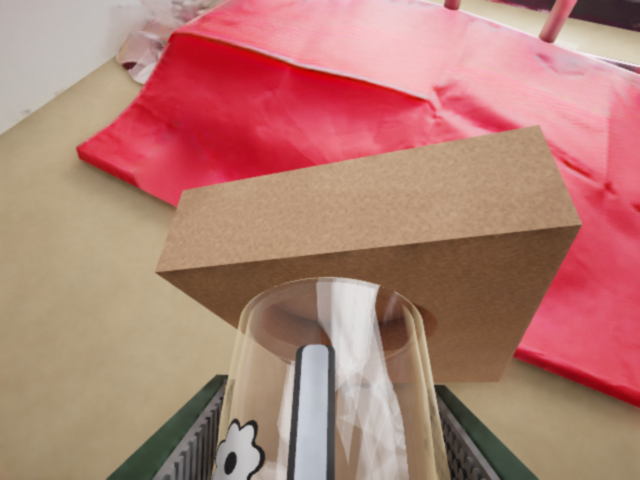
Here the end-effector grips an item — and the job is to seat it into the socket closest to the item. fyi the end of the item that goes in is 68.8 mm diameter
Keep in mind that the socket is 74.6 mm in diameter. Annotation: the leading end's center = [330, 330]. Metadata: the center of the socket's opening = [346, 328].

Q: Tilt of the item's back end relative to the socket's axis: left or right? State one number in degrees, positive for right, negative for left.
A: 1.4
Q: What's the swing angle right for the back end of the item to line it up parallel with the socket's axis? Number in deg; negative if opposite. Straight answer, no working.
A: -1.4
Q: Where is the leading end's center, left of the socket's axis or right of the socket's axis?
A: left
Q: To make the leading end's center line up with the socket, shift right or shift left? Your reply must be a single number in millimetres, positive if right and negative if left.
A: 7
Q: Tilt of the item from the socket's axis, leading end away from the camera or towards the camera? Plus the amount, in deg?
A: away, 10.5°
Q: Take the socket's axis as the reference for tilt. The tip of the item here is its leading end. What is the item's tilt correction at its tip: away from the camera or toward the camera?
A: The tip needs 10.5° toward the camera.
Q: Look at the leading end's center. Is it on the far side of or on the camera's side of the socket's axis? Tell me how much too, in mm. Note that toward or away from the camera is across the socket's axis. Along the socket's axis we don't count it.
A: camera's side, 15 mm
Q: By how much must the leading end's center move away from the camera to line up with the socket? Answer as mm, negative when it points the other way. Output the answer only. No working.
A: 15
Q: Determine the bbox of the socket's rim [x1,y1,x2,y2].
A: [260, 292, 438, 352]
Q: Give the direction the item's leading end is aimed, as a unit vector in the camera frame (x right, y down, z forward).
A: [0.03, -0.73, 0.69]
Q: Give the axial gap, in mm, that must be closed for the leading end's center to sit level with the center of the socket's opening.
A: 6 mm
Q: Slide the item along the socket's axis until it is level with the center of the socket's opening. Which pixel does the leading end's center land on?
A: [331, 314]
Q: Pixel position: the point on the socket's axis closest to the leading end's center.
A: [346, 343]
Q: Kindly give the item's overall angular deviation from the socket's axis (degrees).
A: 10.6°
